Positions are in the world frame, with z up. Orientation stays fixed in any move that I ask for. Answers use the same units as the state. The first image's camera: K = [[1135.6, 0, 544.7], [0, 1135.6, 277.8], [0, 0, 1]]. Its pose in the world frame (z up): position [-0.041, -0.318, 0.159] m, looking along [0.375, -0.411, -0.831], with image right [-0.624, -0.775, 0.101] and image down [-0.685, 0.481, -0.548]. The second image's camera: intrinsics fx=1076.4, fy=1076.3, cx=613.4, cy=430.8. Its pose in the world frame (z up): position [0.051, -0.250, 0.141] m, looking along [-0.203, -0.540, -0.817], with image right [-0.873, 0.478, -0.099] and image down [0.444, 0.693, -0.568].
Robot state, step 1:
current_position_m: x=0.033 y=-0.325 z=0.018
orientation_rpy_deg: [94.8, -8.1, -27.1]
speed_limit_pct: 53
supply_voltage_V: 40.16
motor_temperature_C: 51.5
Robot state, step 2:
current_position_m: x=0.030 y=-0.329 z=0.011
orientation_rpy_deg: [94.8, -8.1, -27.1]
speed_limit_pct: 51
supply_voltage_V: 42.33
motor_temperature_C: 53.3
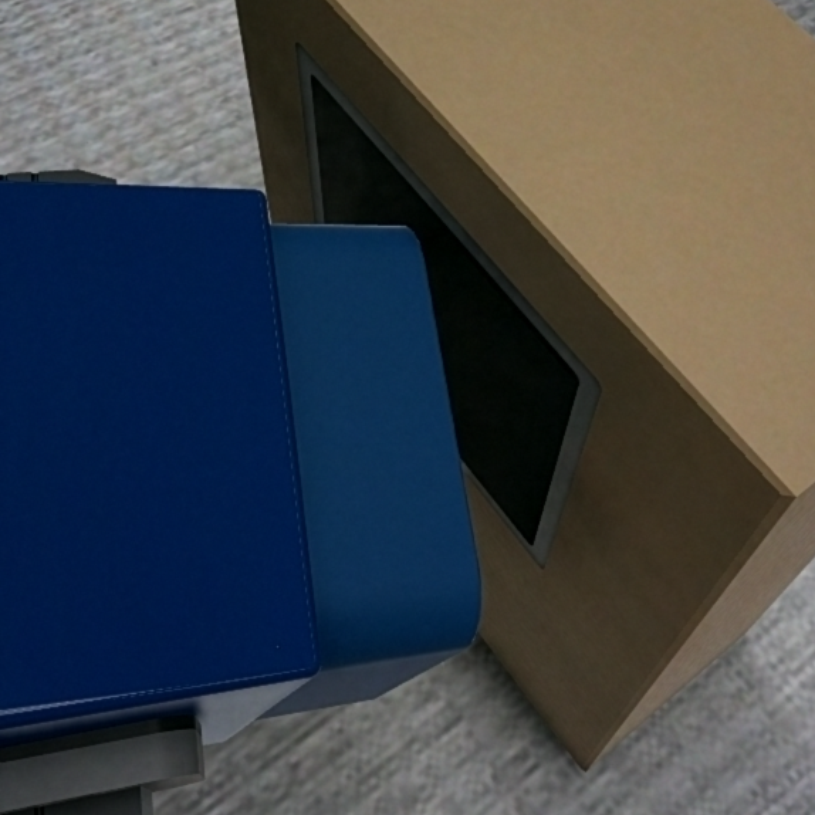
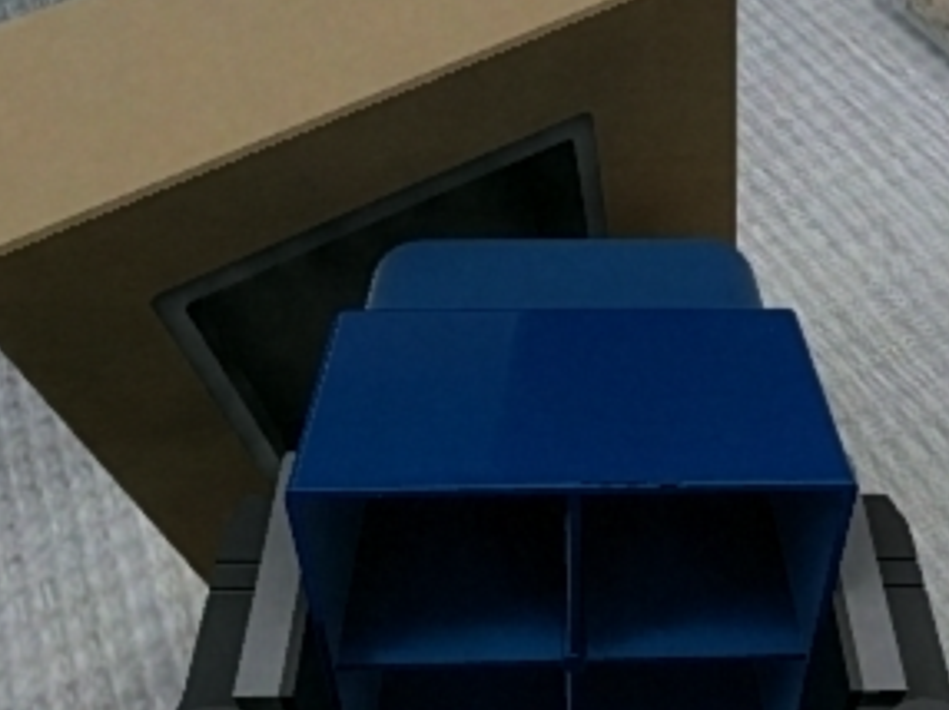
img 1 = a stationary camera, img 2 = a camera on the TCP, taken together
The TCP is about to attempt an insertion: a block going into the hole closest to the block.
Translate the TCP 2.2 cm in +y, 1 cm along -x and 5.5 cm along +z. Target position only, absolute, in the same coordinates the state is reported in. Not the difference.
x=0.020 y=-0.307 z=0.066
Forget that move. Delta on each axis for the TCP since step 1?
x=-0.003 y=-0.004 z=-0.007
